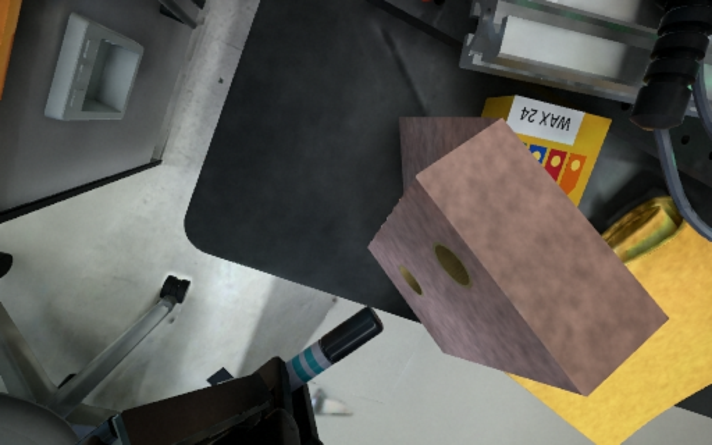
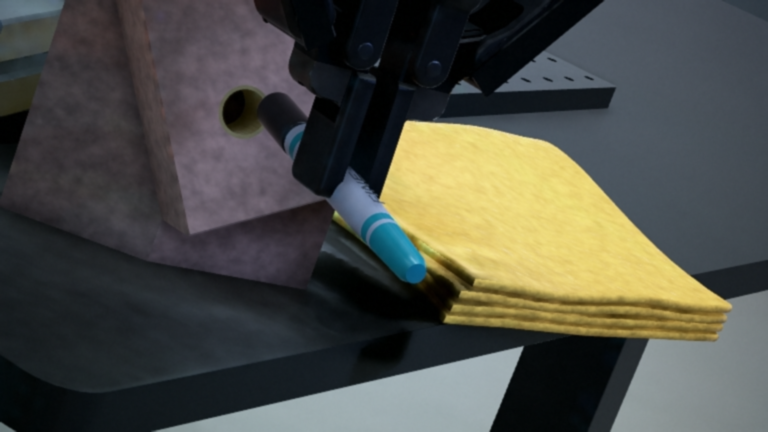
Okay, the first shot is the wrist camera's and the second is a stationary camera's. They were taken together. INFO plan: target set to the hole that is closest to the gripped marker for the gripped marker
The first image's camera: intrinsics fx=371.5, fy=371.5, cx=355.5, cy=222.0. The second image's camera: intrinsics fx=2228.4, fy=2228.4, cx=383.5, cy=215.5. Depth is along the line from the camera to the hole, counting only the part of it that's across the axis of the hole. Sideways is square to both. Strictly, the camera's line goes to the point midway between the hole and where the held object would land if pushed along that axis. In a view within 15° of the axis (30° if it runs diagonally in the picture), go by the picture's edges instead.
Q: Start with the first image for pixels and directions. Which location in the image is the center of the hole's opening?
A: (410, 280)
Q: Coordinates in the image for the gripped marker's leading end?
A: (376, 316)
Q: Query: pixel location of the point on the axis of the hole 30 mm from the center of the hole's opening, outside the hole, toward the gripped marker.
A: (356, 321)
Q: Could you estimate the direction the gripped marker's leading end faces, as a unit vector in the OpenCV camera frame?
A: [0.82, -0.58, -0.06]
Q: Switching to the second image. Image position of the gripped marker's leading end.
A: (273, 108)
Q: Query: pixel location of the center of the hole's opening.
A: (244, 112)
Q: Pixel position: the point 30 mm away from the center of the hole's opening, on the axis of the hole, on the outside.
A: (273, 125)
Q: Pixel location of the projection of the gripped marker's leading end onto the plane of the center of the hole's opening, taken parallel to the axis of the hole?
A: (252, 99)
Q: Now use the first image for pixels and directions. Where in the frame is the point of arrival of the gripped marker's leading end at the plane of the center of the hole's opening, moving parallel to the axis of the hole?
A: (417, 286)
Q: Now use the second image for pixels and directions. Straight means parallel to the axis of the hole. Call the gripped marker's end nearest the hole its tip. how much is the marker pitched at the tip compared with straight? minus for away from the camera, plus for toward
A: +9°
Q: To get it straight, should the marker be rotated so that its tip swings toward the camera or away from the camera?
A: Away from the camera
